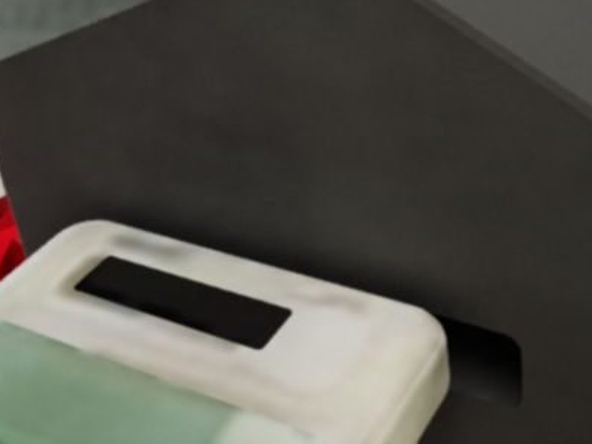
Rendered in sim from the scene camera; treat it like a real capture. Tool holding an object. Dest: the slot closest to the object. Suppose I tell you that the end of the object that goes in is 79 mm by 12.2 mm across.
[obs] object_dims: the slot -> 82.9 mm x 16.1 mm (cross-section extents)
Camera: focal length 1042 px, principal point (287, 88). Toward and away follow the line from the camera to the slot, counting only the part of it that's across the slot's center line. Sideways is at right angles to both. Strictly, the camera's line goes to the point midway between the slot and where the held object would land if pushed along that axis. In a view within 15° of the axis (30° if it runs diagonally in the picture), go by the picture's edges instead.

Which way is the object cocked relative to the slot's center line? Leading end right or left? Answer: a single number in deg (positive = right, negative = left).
+1
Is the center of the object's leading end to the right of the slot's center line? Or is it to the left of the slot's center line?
left
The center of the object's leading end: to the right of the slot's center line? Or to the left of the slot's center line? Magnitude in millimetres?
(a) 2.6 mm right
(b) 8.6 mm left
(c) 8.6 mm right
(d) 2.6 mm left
b
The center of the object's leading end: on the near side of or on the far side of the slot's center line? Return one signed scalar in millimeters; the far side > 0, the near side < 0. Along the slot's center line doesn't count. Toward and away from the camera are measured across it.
-1.7
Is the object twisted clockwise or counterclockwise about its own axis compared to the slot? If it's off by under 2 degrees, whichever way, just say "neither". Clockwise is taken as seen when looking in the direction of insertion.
neither
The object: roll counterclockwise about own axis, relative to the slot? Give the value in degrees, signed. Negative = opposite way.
+1
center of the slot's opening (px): (297, 308)
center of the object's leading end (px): (255, 281)
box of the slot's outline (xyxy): [108, 221, 522, 412]
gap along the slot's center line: 2.9 mm
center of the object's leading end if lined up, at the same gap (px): (288, 318)
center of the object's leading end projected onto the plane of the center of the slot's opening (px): (263, 271)
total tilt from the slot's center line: 1 degree
